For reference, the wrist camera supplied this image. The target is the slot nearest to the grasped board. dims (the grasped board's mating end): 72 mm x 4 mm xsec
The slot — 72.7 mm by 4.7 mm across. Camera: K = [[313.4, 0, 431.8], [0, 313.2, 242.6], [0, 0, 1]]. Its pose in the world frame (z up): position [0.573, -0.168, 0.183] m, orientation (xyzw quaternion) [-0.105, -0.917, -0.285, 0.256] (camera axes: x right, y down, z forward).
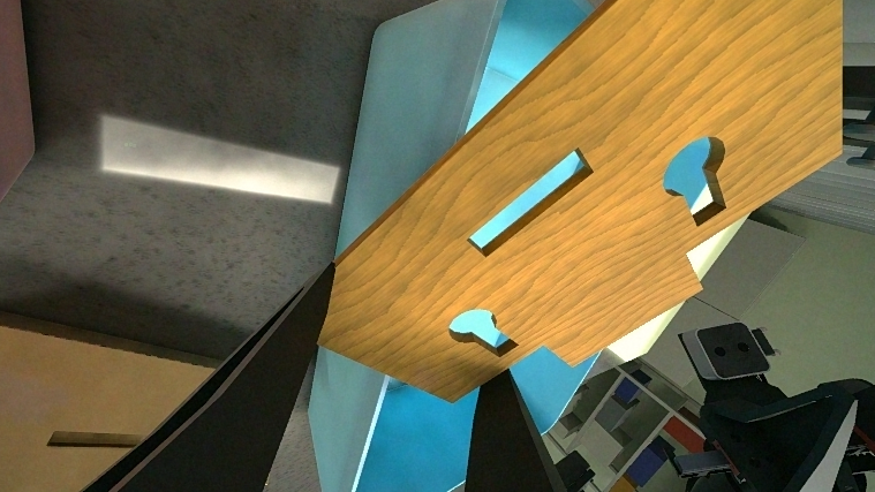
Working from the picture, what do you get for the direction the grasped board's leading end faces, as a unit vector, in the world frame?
[0.71, 0.64, -0.29]

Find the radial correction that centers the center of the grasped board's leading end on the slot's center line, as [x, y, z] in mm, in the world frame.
[1.9, -1.7, 1.1]

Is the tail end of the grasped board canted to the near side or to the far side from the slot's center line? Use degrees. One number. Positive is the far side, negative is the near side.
-3

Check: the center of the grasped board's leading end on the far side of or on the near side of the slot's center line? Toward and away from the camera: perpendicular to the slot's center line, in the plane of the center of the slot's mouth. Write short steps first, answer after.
Leading end at [379, 366], slot at [165, 442]
Gap along the axis ≈ 114.2 mm
Pushed straight in, it lands at [173, 439]
Its miss has a component of 7.8 px to the far side
Scale that way ≈ 2.85 px/mm
Offset = 7.8 / 2.85 = 2.7 mm
So: far side

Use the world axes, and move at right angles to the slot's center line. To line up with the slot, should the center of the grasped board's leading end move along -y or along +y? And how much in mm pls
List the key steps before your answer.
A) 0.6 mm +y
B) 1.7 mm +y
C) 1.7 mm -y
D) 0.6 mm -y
Move toward the bottom of the picture ≈ 0.2 mm, along [0.16, 0.57, 0.80]
Move to the far side ≈ -2.7 mm, along [-0.67, 0.66, -0.33]
y: 0.2 × 0.57 + -2.7 × 0.66 = -1.7 mm
So: C

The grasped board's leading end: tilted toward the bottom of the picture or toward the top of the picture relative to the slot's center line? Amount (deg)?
down, 14 degrees

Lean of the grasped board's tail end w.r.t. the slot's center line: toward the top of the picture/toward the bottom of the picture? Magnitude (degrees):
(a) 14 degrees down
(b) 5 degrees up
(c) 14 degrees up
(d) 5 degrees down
c

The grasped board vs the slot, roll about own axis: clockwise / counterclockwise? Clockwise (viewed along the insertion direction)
clockwise

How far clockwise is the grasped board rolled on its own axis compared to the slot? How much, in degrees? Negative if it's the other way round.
12

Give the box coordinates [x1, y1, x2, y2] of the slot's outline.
[45, 430, 245, 450]

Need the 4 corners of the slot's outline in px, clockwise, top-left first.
[54, 430], [245, 439], [243, 450], [45, 446]

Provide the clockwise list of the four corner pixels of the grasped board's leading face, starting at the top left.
[277, 314], [449, 393], [452, 404], [274, 326]

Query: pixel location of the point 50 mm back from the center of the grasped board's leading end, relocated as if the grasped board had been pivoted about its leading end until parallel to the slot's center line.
[528, 314]
